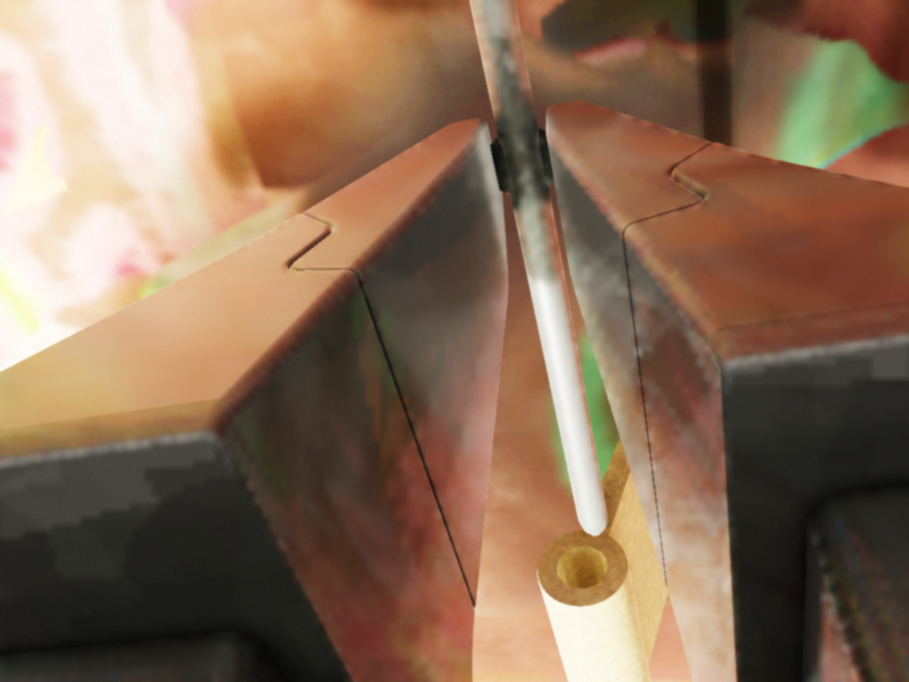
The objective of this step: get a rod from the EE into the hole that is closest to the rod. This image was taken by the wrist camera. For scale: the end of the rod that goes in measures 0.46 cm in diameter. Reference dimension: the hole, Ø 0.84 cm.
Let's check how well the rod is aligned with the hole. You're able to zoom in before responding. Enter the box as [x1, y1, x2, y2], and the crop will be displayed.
[480, 330, 770, 620]
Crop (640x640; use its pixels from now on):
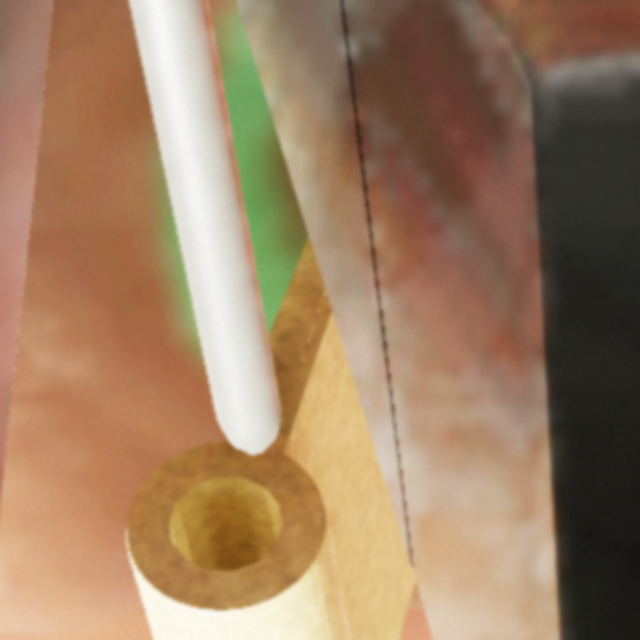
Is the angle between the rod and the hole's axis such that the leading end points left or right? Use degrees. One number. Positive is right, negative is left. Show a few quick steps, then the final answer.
Leading end at [255, 445]
30 mm back along its center line: [196, 144]
If it were straight, that would be at [190, 151]
The difference has a component of 7.7 px right
At about 16.4 px/mm, that's 7.7 / 16.4 = 0.5 mm
Its tail end leans asin(0.5 / 30) = 1° that way, so its leading end points left
Answer: -1
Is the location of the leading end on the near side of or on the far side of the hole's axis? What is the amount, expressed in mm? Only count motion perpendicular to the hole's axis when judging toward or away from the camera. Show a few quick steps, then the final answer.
Leading end at [255, 445], hole at [225, 523]
Gap along the axis ≈ 11.3 mm
Pushed straight in, it lands at [275, 537]
Its miss has a component of 24.8 px to the near side
Scale that way ≈ 11.46 px/mm
Offset = 24.8 / 11.46 = 2.2 mm
Answer: 2.2 mm to the near side
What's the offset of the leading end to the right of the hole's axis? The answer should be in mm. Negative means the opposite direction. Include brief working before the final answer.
Leading end at [255, 445], hole at [225, 523]
Gap along the axis ≈ 11.3 mm
Pushed straight in, it lands at [275, 537]
Its miss has a component of 45.5 px right
Scale that way ≈ 13.58 px/mm
Offset = 45.5 / 13.58 = 3.4 mm
Answer: 3.4
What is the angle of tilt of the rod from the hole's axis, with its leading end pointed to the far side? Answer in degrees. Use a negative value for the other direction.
-1
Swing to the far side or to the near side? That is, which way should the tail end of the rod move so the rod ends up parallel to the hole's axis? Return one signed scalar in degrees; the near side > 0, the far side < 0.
1
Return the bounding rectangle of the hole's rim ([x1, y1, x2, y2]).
[169, 477, 282, 570]
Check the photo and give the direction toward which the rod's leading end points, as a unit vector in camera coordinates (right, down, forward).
[0.21, 0.74, 0.64]
